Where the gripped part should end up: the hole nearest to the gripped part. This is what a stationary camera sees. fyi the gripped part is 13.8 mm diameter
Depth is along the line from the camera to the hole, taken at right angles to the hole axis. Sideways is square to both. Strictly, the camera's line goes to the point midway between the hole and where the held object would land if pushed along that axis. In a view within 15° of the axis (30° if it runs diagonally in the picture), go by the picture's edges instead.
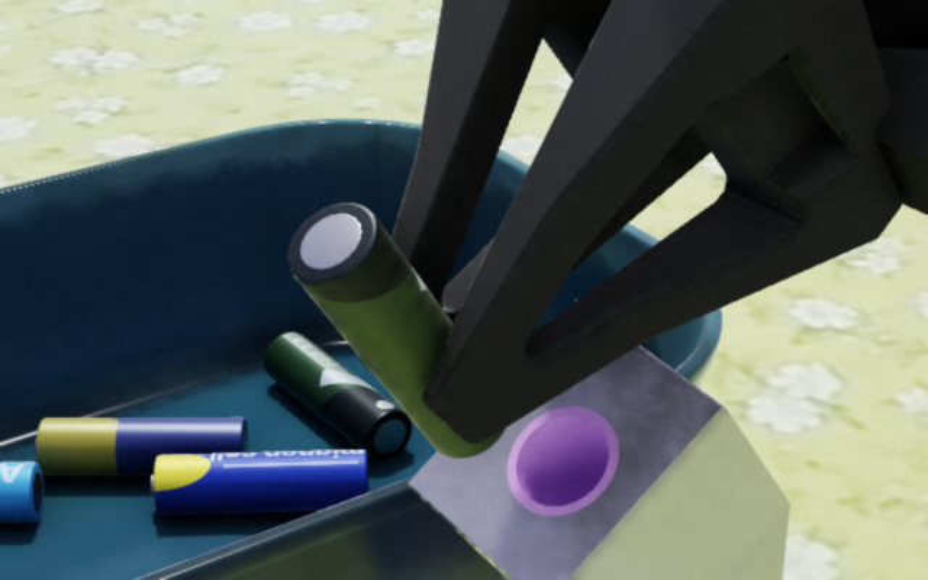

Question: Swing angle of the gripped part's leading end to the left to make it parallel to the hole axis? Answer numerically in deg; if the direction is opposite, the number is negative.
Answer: -3
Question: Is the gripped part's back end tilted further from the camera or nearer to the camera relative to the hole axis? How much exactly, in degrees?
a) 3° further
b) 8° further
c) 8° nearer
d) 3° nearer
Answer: a
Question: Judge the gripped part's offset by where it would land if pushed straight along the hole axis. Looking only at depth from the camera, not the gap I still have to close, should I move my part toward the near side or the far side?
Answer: Toward the near side.
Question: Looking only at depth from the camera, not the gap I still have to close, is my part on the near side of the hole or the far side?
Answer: It's on the far side.
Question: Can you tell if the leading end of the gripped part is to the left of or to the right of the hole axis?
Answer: left
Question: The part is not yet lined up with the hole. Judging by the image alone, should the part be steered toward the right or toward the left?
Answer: Toward the right
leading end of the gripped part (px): (473, 426)
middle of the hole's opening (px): (562, 460)
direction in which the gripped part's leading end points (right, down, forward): [0.39, 0.56, 0.73]
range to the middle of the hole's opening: 28.5 cm
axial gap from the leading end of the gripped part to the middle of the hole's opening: 16.0 mm
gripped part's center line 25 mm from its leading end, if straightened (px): (404, 351)
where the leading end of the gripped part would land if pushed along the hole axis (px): (513, 469)
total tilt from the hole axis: 4°
